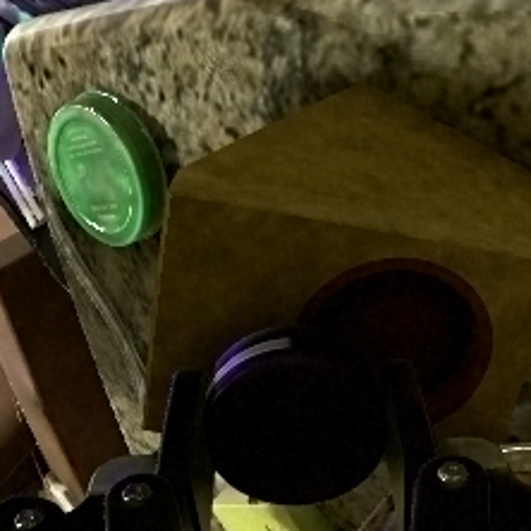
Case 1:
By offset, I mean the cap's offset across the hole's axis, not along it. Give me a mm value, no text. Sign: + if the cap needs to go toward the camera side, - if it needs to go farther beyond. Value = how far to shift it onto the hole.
4

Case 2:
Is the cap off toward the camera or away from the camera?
away from the camera

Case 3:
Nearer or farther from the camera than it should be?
farther

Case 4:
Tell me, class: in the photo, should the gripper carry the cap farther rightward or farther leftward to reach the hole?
It should carry it farther rightward.
